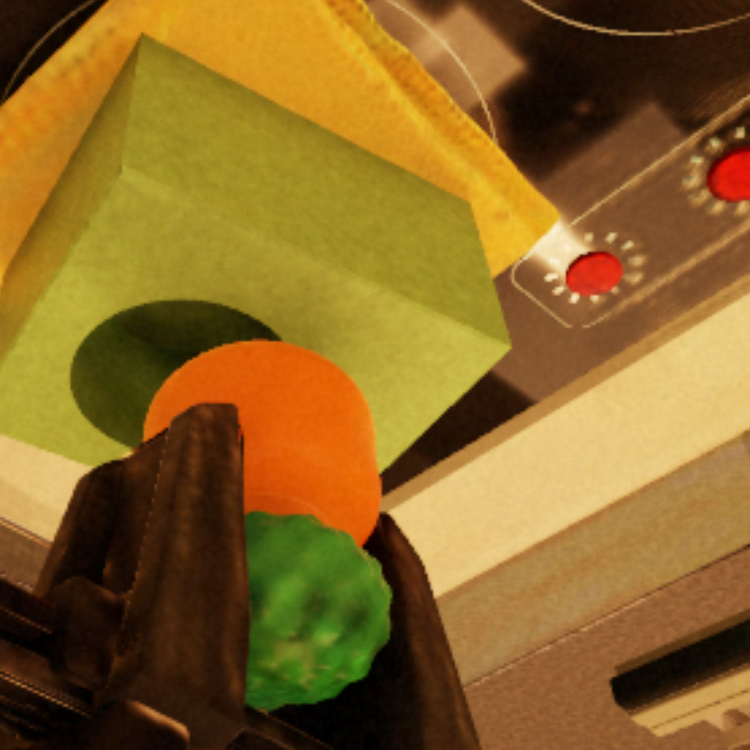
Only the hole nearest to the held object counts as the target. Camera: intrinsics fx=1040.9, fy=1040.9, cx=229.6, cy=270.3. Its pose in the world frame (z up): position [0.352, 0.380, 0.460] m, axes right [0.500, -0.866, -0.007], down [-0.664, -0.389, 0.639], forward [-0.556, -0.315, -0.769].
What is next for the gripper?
Move the held object 12.6 mm to the left and 5.9 mm further from the camera. Then slide it straight in.
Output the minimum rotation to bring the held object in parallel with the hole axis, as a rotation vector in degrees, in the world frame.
[0, -1, 0]
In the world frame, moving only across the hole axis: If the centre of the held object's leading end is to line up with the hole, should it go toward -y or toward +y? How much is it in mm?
8.2 mm +y
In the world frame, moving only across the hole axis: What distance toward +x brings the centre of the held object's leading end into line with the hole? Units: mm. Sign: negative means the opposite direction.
-11.2
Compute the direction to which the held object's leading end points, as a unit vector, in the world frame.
[-0.02, 0.00, -1.00]
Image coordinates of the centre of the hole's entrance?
(184, 385)
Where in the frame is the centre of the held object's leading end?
(258, 411)
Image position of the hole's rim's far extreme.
(185, 460)
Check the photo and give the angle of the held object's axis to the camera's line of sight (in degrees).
47
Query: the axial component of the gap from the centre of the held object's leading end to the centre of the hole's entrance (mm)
11.1
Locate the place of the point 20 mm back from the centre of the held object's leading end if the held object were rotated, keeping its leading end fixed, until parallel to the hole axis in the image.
(260, 510)
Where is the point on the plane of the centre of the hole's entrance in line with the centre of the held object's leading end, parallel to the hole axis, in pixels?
(257, 363)
